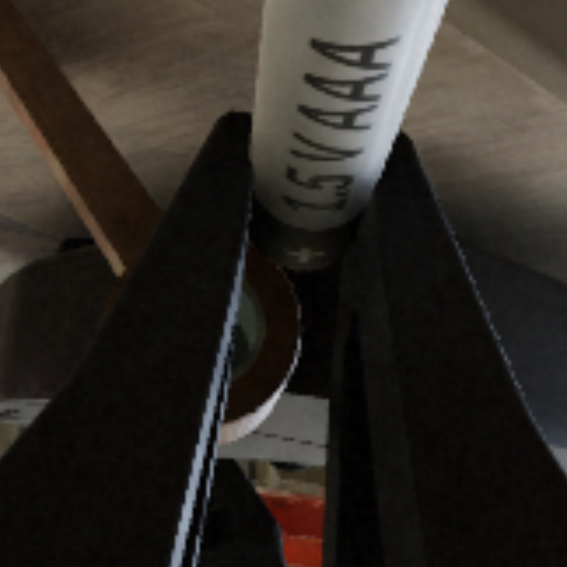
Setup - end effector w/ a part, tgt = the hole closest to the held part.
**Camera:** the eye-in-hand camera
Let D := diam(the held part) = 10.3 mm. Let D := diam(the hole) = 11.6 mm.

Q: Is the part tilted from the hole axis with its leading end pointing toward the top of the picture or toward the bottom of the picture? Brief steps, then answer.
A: Leading end at (300, 223)
30 mm back along its center line: (343, 40)
If it were straight, that would be at (339, 89)
The difference has a component of 50.9 px toward the top of the picture
At about 14.75 px/mm, that's 50.9 / 14.75 = 3.5 mm
Its back end leans asin(3.5 / 30) = 7° that way, so its leading end points toward the bottom of the picture
Final answer: down
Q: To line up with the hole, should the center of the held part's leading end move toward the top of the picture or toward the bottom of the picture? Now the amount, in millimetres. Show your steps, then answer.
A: Leading end at (300, 223), hole at (202, 326)
Gap along the axis ≈ 20.1 mm
Pushed straight in, it lands at (285, 274)
Its miss has a component of 52.9 px toward the top of the picture
Scale that way ≈ 9.13 px/mm
Offset = 52.9 / 9.13 = 5.8 mm
Final answer: down, 5.8 mm
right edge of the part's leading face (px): (355, 224)
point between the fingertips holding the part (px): (307, 163)
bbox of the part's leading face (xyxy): [244, 173, 355, 276]
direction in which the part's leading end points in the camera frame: [-0.06, 0.42, 0.90]
